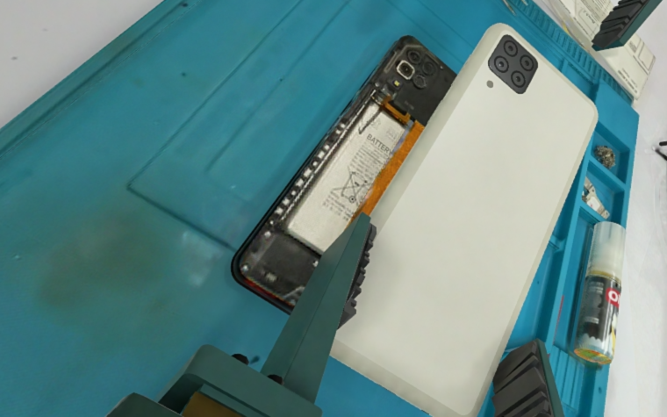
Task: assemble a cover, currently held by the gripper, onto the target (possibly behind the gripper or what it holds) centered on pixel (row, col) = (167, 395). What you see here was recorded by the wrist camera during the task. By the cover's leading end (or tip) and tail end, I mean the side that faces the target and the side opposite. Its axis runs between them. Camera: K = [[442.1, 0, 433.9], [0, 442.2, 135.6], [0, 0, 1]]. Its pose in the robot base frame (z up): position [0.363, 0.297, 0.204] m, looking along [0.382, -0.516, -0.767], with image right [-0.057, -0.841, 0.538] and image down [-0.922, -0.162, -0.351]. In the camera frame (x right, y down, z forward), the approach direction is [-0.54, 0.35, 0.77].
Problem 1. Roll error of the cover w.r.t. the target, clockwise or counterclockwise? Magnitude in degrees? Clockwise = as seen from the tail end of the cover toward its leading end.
0°
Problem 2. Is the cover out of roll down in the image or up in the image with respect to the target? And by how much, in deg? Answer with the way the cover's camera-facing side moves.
0°
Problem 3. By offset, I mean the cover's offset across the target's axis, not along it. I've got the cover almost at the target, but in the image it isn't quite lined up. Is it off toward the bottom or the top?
bottom
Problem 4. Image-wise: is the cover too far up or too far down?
Too far down
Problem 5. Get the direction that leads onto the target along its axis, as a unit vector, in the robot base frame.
[0.00, 0.00, -1.00]
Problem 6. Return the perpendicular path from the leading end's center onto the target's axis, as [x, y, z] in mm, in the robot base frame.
[23.7, 21.3, 0.0]
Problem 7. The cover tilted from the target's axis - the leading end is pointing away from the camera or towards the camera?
Away
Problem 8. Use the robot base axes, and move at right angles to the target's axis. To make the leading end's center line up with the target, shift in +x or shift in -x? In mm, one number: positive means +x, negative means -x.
24
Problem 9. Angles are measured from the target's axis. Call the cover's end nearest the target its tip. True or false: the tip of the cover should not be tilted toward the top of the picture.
True
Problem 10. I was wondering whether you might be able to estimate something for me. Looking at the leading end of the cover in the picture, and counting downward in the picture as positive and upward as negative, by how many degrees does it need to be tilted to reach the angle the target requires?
+5°
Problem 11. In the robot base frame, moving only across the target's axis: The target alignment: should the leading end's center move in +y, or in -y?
+y
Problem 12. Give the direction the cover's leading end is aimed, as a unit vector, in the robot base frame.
[0.15, -0.10, -0.98]
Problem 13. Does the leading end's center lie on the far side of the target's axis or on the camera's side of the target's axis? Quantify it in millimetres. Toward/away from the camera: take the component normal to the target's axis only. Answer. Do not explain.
Far side, 7 mm
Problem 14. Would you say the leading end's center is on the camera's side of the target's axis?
No
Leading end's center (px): (479, 197)
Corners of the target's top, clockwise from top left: (407, 28), (495, 106), (379, 364), (227, 269)
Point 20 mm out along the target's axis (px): (415, 155)
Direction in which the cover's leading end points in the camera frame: [-0.45, 0.23, 0.86]
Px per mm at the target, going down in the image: 1.9
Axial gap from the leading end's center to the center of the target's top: 39 mm
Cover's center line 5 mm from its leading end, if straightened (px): (486, 195)
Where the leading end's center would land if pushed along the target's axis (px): (433, 216)
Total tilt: 10°
